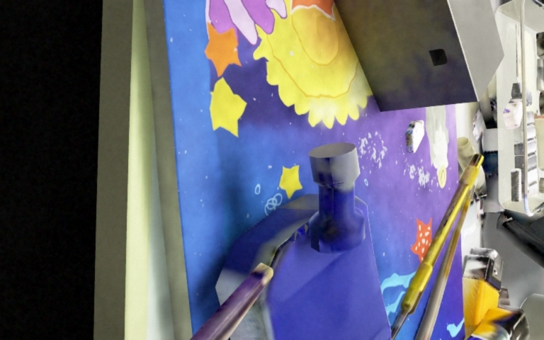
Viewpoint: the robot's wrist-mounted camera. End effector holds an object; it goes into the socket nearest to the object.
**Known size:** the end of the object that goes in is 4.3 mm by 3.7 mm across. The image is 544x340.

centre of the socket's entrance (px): [438, 57]
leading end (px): [269, 267]
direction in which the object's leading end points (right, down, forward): [0.59, -0.64, 0.50]
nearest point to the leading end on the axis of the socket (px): [288, 270]
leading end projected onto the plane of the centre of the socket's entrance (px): [421, 61]
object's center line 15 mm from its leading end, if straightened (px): [227, 324]
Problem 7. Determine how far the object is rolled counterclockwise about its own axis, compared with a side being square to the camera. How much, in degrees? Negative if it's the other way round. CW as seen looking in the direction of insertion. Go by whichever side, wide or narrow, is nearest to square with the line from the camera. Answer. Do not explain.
35
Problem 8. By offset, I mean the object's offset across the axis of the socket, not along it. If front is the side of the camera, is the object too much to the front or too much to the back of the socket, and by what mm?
Too much to the back, 5 mm.
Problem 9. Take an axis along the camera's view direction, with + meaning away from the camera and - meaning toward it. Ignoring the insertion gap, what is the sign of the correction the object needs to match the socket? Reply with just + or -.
-
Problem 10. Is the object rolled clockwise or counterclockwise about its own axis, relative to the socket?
clockwise
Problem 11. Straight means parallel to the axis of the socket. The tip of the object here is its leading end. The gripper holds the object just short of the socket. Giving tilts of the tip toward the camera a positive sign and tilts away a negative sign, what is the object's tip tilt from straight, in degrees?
+3°
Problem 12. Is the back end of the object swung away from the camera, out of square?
Yes
